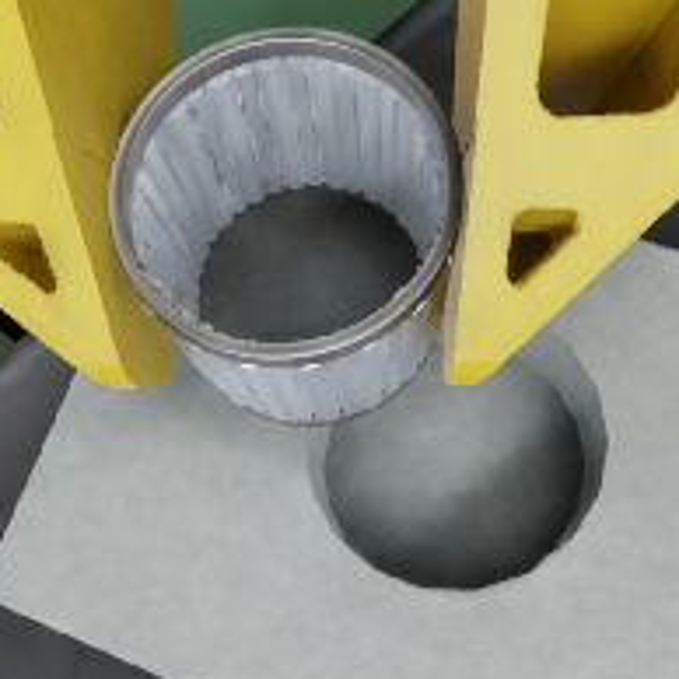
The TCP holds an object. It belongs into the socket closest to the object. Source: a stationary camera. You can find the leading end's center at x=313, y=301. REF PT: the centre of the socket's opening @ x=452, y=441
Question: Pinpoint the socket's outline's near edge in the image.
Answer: x=490, y=587

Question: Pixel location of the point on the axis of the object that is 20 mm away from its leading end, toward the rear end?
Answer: x=287, y=202

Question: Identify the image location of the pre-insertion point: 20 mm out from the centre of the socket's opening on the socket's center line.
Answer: x=455, y=386

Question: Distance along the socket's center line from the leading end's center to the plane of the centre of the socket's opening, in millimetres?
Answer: Hard to tell from nearly end-on: roughly 0 to 7 mm. A side view would help.

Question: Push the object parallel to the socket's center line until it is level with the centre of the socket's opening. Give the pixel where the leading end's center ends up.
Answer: x=319, y=317

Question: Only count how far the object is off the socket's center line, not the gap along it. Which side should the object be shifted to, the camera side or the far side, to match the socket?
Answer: The camera side, 20 mm.

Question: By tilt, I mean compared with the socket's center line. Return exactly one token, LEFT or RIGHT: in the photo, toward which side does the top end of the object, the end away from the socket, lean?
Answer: RIGHT

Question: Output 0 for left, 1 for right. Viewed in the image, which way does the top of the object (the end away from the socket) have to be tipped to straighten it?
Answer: 0

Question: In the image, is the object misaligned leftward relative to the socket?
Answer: Yes

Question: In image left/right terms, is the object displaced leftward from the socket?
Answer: Yes
